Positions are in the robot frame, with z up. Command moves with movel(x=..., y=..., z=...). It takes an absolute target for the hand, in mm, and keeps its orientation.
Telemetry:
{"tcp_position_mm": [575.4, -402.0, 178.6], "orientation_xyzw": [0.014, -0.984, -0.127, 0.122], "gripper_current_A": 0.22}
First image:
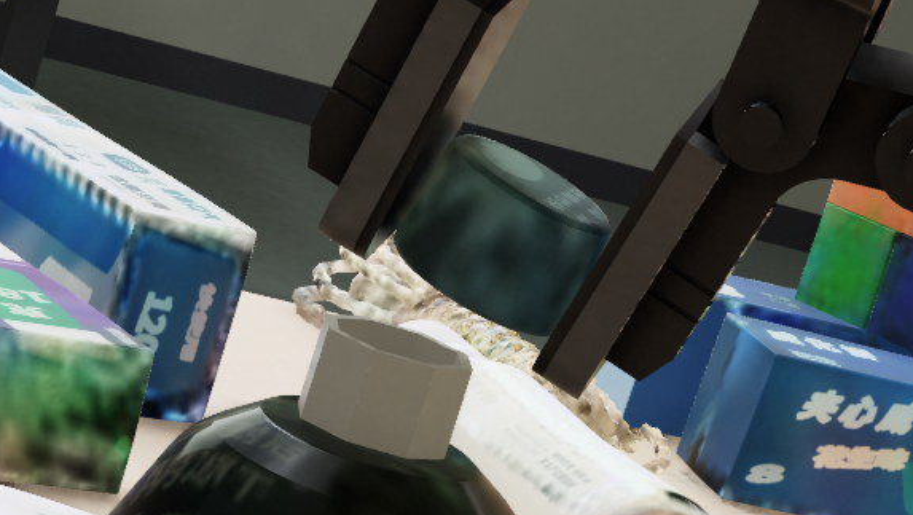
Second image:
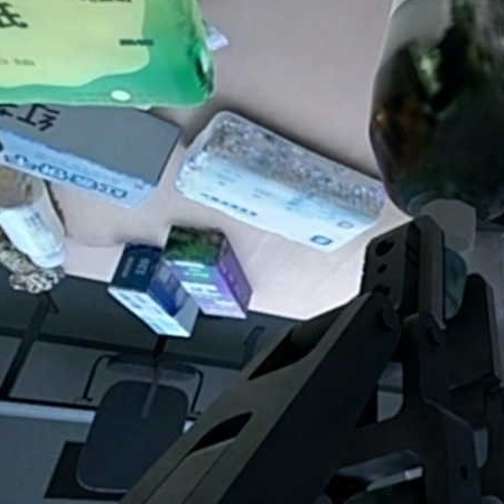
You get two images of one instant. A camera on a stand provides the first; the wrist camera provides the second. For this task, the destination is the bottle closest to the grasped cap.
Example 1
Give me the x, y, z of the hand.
[575.4, -402.0, 178.6]
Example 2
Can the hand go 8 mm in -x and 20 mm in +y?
movel(x=567.4, y=-382.0, z=178.6)
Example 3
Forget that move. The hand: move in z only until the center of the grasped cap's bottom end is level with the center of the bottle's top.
movel(x=575.4, y=-402.0, z=169.3)
